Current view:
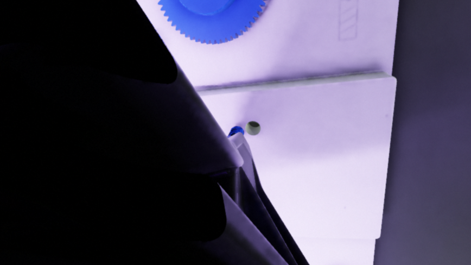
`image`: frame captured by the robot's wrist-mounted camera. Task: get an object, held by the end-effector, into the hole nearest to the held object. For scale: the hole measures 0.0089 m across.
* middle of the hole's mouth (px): (252, 128)
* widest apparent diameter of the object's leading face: 14 px
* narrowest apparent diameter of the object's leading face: 13 px
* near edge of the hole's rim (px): (255, 121)
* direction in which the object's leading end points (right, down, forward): [0.19, -0.39, 0.90]
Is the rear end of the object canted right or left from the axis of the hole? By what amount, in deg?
Unclear from this view: probably between 19 degrees left and 26 degrees right. I'd look again from closer, or from another side.
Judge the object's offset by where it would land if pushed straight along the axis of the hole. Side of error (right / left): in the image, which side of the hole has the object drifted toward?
Left
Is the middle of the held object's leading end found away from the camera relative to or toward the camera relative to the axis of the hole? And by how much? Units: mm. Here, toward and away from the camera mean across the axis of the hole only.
away, 4.1 mm
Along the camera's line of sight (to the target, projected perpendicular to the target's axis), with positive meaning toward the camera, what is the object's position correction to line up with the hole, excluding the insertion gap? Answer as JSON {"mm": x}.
{"mm": 4.1}
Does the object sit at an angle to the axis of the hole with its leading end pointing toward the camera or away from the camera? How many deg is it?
Can't tell exactly from this view: somewhere between 26 degrees toward and 19 degrees away. A closer look or another angle would help.
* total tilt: 0 degrees
